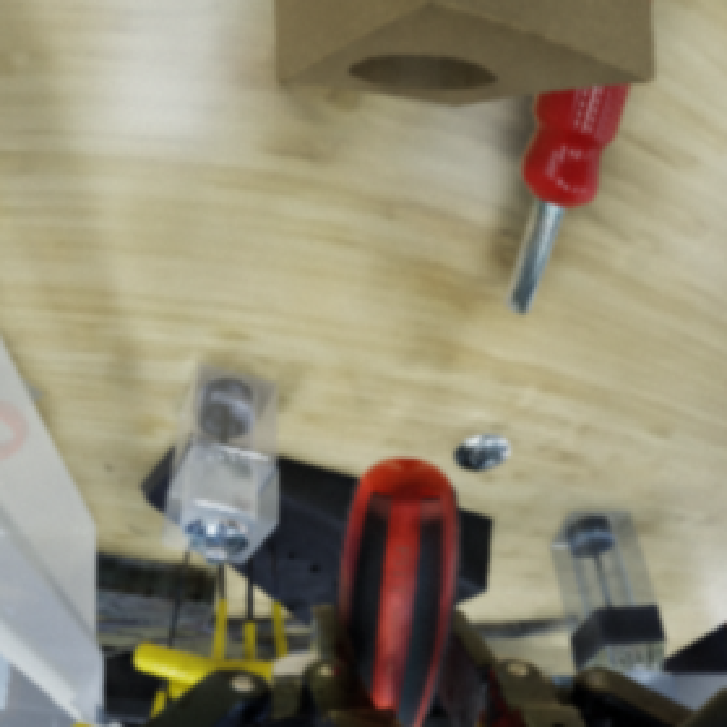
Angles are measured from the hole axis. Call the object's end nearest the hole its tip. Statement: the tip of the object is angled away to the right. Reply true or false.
false
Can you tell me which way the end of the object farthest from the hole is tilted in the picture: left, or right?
Right
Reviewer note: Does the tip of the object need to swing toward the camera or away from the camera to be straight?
The tip needs to swing 7° toward the camera.
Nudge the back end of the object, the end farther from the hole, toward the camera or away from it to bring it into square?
Away from it
